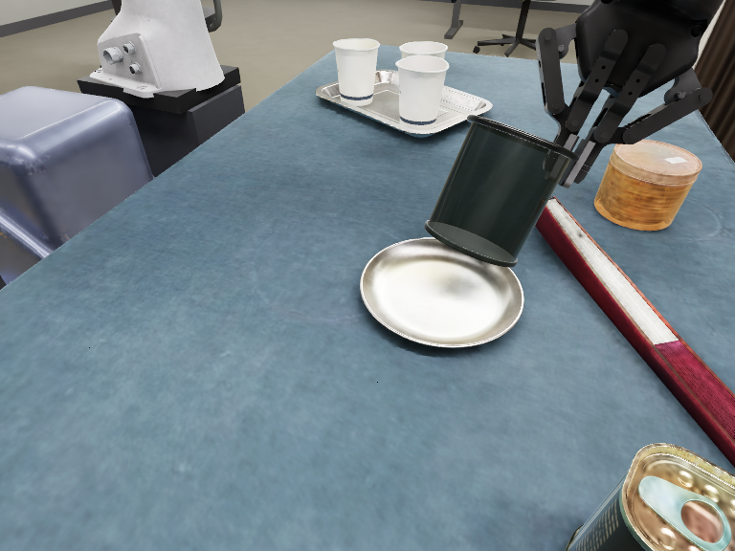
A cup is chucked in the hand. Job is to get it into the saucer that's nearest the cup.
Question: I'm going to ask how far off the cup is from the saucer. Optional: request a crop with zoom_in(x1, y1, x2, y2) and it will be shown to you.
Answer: zoom_in(350, 80, 670, 400)
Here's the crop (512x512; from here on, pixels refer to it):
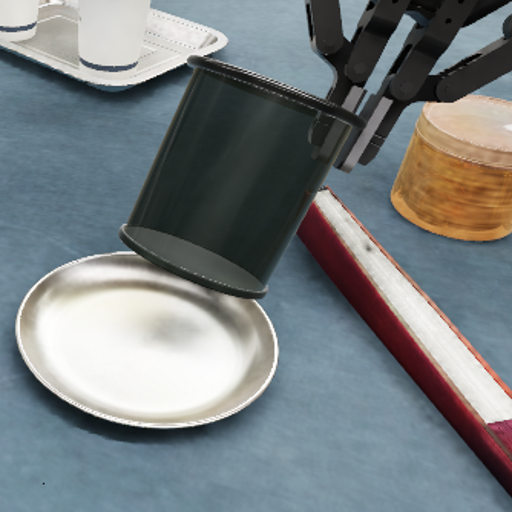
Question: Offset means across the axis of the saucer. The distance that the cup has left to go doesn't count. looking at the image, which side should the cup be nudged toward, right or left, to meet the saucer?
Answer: left
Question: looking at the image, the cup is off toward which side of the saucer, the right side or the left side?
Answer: the right side
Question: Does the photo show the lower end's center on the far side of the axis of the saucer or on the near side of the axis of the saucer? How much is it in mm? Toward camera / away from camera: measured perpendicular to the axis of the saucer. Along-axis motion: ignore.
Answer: far side, 25.7 mm
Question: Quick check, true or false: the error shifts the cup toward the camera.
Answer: False
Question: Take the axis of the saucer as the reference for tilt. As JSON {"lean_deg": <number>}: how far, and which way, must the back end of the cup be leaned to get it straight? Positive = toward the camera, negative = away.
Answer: {"lean_deg": 23.4}
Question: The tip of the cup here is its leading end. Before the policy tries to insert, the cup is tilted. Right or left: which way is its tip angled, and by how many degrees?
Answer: Left, 13.9 degrees
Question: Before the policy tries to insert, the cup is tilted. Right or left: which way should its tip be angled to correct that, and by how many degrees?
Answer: Right, 13.9 degrees
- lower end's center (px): x=190, y=263
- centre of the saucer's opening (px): x=144, y=327
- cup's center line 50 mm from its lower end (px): x=231, y=176
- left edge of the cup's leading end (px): x=117, y=233
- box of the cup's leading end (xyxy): [117, 230, 264, 300]
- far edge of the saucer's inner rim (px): x=159, y=257
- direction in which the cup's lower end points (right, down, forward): [-0.35, 0.88, 0.33]
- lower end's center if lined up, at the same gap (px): x=151, y=286
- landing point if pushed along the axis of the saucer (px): x=182, y=304
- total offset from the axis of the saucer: 31.2 mm
